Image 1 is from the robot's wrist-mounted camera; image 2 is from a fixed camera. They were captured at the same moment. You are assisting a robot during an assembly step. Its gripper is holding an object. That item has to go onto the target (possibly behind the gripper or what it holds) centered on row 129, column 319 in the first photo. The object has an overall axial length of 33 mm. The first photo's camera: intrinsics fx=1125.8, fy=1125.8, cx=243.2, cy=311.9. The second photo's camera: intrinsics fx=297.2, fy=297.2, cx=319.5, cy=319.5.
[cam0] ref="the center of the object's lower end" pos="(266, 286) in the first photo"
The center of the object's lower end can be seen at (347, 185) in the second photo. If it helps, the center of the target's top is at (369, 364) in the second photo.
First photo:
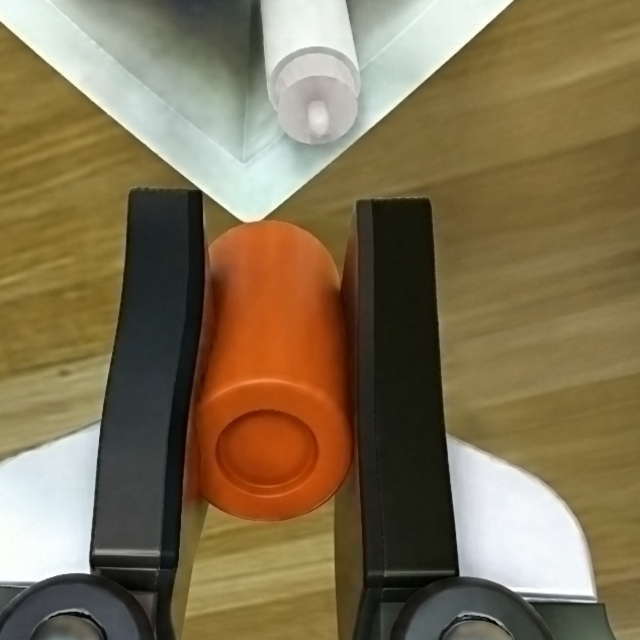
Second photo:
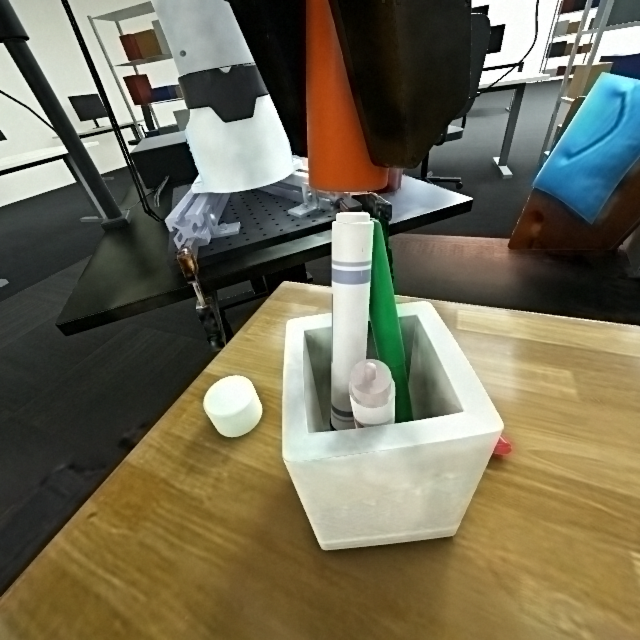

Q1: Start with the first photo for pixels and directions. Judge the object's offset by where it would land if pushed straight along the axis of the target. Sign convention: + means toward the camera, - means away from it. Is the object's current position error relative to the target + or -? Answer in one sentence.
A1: The error is +.

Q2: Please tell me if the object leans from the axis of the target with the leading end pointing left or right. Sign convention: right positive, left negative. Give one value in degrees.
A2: -1.0

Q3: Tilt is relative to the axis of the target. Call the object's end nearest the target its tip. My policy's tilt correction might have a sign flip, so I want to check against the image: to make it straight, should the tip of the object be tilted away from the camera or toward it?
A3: The tip should be tilted toward the camera.

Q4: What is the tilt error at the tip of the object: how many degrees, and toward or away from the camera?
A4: 9.0° away from the camera

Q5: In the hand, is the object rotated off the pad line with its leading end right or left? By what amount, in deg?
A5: right, 0.3°

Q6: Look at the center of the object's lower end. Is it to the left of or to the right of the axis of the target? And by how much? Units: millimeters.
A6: left, 7 mm

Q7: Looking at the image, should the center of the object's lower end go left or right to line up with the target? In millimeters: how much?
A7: right, 7 mm
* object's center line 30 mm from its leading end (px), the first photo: (266, 435)
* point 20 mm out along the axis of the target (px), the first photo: (323, 198)
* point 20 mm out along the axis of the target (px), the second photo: (368, 308)
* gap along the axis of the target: 46 mm
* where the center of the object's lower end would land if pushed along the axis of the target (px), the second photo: (358, 346)
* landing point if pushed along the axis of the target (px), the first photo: (271, 103)
